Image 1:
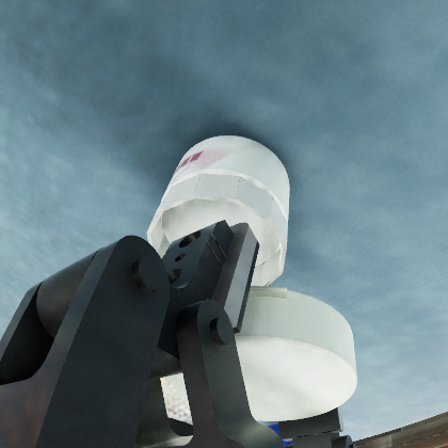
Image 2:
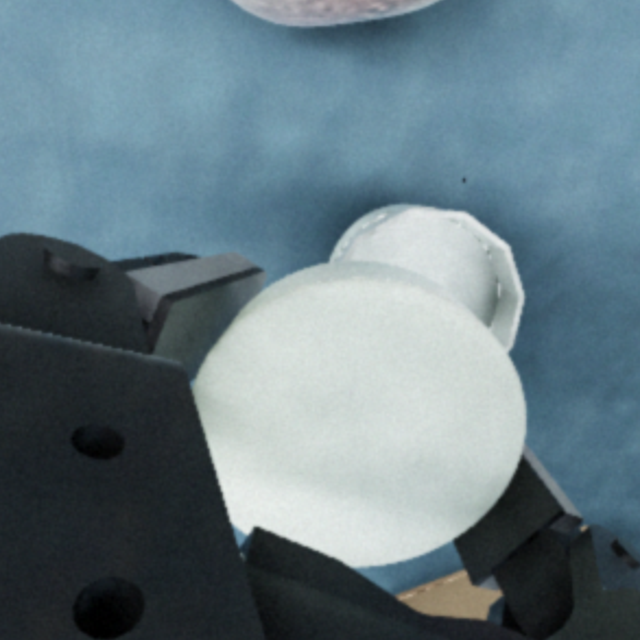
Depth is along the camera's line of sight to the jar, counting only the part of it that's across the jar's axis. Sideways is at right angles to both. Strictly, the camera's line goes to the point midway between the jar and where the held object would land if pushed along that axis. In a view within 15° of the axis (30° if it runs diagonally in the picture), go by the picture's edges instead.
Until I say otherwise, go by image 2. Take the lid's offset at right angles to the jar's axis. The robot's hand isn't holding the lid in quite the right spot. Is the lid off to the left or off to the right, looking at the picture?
It's off to the left.
